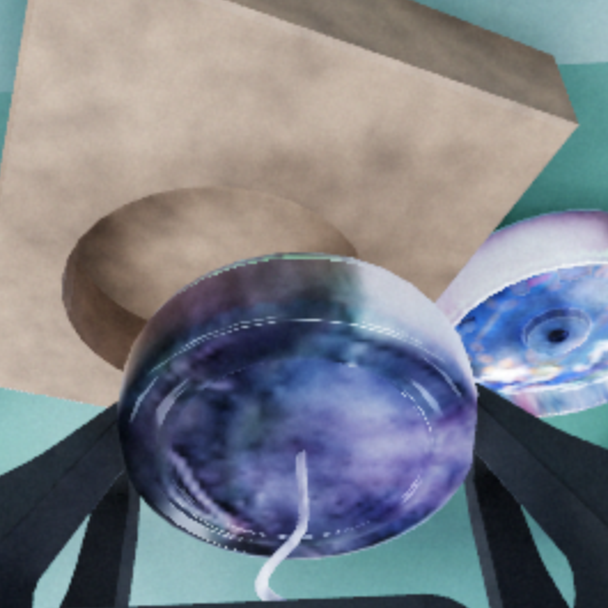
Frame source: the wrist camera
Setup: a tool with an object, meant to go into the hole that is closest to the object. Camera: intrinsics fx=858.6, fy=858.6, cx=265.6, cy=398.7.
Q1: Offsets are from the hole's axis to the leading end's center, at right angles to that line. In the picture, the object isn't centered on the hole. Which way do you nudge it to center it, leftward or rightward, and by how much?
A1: Leftward, 15.7 mm
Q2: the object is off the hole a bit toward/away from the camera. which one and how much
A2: toward, 11.7 mm
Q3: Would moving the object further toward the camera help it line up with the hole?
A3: No
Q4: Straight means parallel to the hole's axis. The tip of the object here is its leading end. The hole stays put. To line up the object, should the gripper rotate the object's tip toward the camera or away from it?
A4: Rotate the tip 11° toward the camera.
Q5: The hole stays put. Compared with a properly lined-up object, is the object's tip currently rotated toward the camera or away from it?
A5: The tip is rotated 11° away from the camera.
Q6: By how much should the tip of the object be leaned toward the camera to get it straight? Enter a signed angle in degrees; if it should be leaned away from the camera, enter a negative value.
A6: 11°
